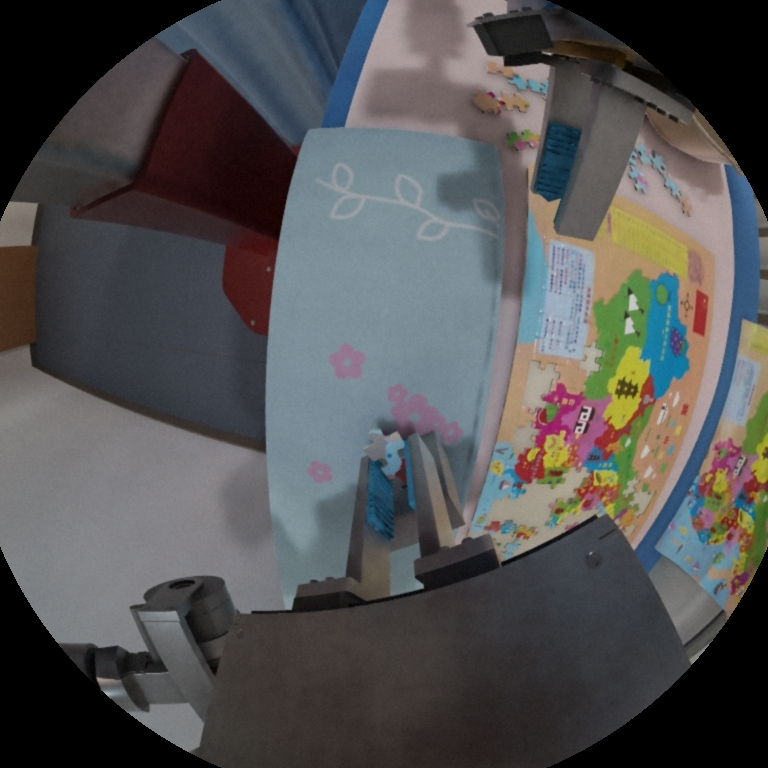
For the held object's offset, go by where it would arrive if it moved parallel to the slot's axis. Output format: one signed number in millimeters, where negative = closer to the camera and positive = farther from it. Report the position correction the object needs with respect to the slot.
2.8
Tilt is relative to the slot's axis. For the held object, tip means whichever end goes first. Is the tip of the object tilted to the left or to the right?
The tip is tilted to the right.
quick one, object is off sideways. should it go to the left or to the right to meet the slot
to the right
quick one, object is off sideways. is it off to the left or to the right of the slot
to the left
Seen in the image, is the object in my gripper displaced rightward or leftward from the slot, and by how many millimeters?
Leftward, 3.7 mm
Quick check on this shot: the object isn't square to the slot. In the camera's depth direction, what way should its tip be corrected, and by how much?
Toward the camera, 8°
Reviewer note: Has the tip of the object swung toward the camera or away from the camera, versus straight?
The tip has swung 8° away from the camera.
